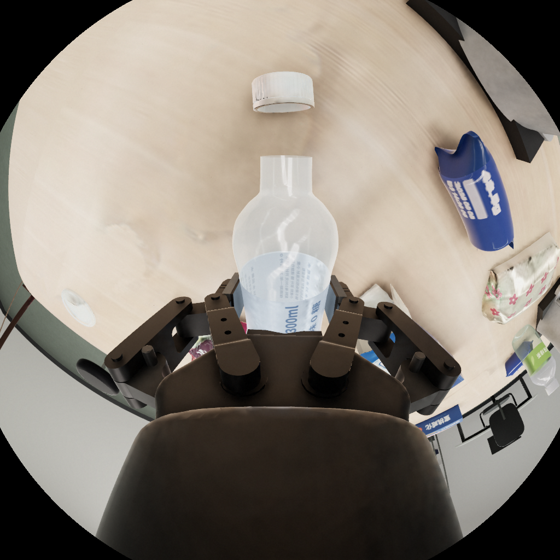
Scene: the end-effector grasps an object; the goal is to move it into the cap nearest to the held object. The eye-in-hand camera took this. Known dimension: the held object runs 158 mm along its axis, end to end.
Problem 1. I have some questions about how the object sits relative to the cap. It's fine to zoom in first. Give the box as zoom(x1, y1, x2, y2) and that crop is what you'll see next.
zoom(100, 0, 430, 330)
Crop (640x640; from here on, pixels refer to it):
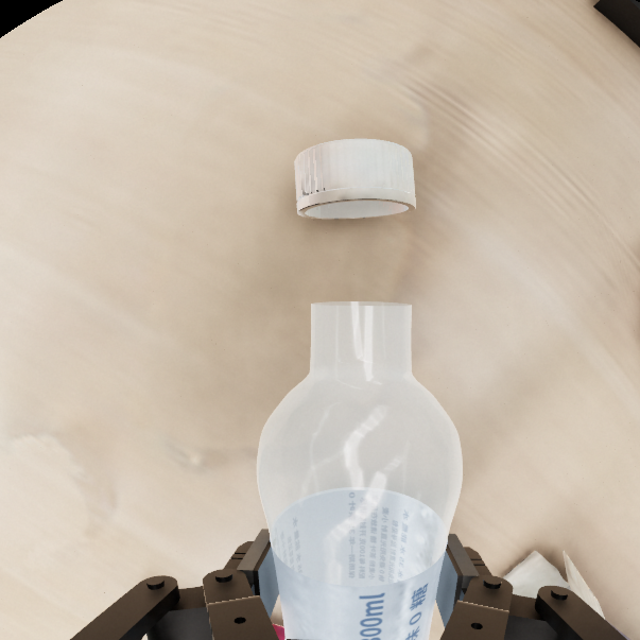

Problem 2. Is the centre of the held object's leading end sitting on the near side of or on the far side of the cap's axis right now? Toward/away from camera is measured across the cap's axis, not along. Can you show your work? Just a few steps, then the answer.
Leading end at [361, 303], cap at [356, 209]
Gap along the axis ≈ 26.9 mm
Pushed straight in, it lands at [355, 204]
Its miss has a component of 5.9 px to the near side
Scale that way ≈ 0.66 px/mm
Offset = 5.9 / 0.66 = 8.9 mm
=> Near side

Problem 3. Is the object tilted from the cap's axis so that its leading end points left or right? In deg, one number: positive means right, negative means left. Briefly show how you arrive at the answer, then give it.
Leading end at [361, 303]
50 mm back along its center line: [359, 475]
If it were straight, that would be at [369, 475]
The difference has a component of 10.0 px left
At about 3.38 px/mm, that's 10.0 / 3.38 = 3.0 mm
Its tail end leans asin(3.0 / 50) = 3° that way, so its leading end points right
=> 3

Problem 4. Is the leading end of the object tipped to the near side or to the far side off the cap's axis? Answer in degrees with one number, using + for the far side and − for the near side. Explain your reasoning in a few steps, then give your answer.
Leading end at [361, 303]
50 mm back along its center line: [359, 475]
If it were straight, that would be at [369, 475]
The difference has a component of 0.2 px to the far side
At about 1.45 px/mm, that's 0.2 / 1.45 = 0.1 mm
Its tail end leans asin(0.1 / 50) = 0° that way
=> 0

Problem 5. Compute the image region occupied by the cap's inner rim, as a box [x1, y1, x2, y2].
[305, 200, 408, 218]

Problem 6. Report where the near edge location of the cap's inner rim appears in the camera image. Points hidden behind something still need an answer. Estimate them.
[356, 200]

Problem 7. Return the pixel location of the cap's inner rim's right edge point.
[408, 208]

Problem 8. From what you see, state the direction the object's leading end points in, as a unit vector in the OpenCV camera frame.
[0.00, -0.82, -0.57]

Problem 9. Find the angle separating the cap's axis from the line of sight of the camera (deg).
80

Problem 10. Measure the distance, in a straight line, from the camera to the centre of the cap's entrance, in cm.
12.5 cm
